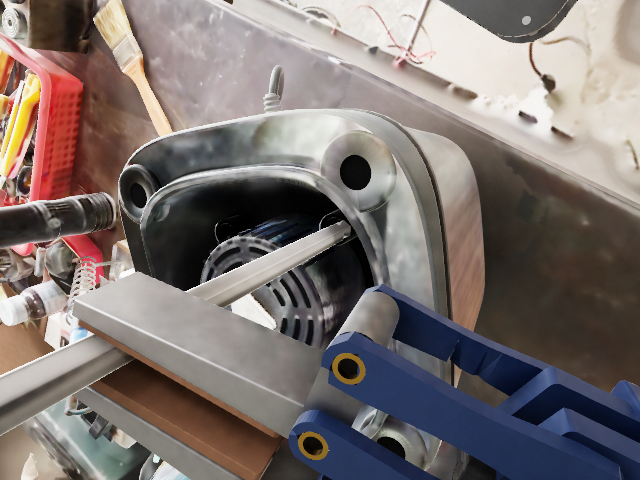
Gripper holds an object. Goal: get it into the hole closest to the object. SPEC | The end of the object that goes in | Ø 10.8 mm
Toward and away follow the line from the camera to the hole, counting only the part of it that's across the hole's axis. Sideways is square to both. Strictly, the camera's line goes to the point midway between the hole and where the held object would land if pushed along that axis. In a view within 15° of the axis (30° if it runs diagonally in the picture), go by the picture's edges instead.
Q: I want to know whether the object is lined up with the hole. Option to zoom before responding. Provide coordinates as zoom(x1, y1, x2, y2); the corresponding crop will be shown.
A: zoom(300, 170, 410, 280)
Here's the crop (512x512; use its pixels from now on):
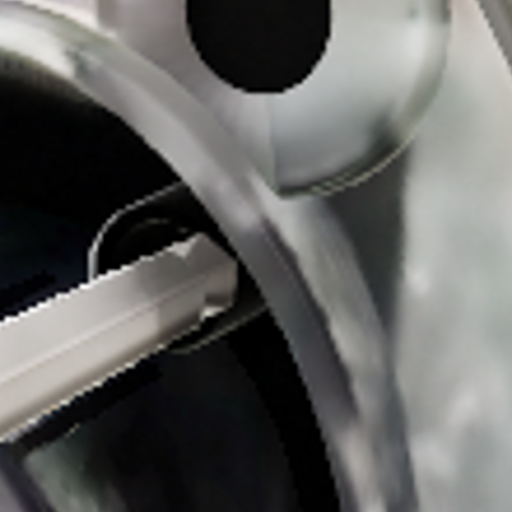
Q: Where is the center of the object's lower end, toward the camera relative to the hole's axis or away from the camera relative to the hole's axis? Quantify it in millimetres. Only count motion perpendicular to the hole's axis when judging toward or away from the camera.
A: toward, 8 mm
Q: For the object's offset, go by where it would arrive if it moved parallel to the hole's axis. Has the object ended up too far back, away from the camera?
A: No
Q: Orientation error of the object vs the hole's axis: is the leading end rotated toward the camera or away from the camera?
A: away
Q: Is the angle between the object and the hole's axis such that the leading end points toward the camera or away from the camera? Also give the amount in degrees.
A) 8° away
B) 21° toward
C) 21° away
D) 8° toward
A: A
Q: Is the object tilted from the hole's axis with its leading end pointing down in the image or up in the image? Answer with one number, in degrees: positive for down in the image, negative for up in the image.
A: 0
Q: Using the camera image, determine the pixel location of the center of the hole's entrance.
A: [158, 279]
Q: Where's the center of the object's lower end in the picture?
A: [209, 272]
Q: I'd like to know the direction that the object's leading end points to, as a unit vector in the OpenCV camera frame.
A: [0.38, -0.19, 0.91]
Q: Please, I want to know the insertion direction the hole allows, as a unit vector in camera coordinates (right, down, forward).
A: [0.48, -0.25, 0.84]
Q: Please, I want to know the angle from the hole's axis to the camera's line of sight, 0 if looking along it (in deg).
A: 31°
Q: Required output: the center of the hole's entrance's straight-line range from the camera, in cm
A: 27.3 cm
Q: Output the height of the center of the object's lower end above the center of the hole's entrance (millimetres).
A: 2 mm
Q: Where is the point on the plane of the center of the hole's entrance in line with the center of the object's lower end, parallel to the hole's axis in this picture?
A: [215, 269]
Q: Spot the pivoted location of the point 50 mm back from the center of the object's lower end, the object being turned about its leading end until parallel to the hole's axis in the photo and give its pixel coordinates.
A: [0, 380]
